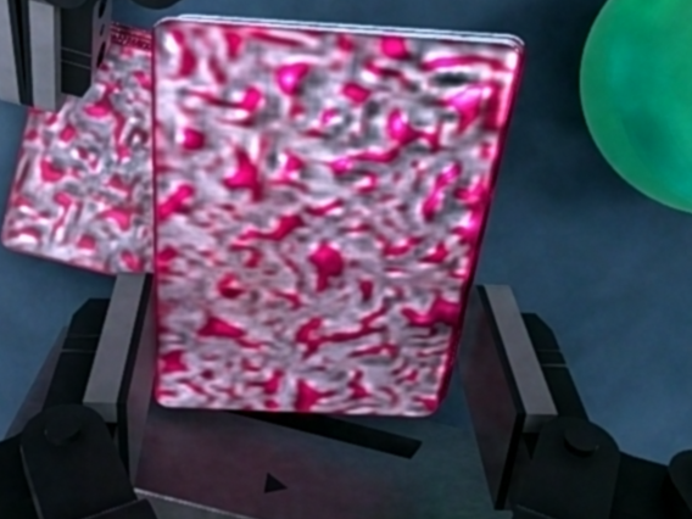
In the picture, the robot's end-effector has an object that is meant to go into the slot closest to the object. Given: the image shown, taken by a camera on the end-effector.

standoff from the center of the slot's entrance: 5.6 mm
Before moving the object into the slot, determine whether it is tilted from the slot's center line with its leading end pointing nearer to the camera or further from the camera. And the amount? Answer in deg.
further, 6°
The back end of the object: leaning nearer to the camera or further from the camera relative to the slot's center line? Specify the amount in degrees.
nearer, 6°
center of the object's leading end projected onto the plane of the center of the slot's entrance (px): x=297, y=426
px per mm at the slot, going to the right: 4.6
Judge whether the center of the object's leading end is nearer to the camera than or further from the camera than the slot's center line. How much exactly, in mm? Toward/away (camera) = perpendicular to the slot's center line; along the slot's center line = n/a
nearer, 1.7 mm
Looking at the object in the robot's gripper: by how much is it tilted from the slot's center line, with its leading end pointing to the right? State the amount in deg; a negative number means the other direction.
+9
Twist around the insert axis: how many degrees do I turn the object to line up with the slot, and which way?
7°, clockwise
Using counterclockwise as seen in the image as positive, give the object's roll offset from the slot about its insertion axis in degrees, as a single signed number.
7
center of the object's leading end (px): x=303, y=407
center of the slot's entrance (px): x=284, y=415
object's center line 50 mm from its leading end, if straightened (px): x=370, y=216
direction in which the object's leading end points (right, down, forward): [-0.09, 0.83, 0.55]
